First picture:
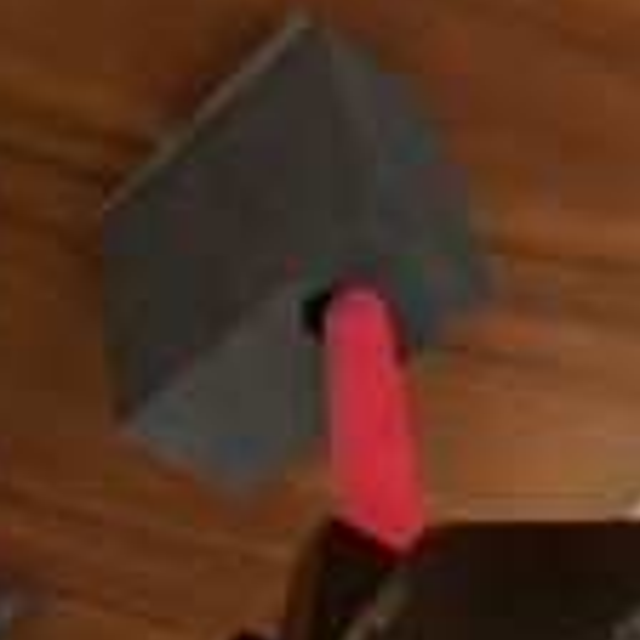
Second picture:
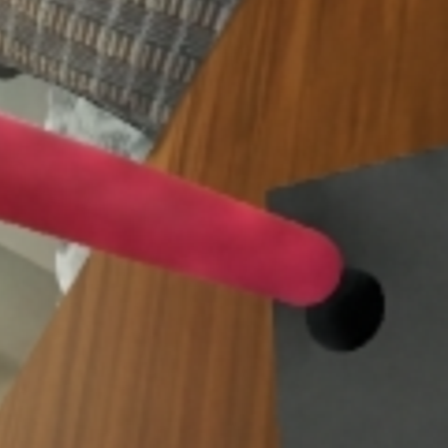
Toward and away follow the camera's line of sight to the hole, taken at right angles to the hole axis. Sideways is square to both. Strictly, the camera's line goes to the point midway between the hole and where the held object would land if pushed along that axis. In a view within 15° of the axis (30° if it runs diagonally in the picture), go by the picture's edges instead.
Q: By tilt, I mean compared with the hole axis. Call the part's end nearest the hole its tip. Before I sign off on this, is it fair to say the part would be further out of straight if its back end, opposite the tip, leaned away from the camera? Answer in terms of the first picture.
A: No

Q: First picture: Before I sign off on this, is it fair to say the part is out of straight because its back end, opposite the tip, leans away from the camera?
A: No

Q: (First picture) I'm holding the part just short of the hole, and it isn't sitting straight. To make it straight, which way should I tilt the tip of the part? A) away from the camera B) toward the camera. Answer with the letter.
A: B

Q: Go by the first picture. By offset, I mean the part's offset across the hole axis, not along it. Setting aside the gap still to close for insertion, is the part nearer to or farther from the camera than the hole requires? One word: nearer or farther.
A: nearer

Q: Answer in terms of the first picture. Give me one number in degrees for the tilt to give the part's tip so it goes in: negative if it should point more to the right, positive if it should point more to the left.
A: +4.1°

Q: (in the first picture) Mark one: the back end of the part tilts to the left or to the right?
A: left

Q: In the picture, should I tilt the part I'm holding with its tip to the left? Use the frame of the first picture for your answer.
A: Yes

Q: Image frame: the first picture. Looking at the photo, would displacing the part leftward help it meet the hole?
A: Yes
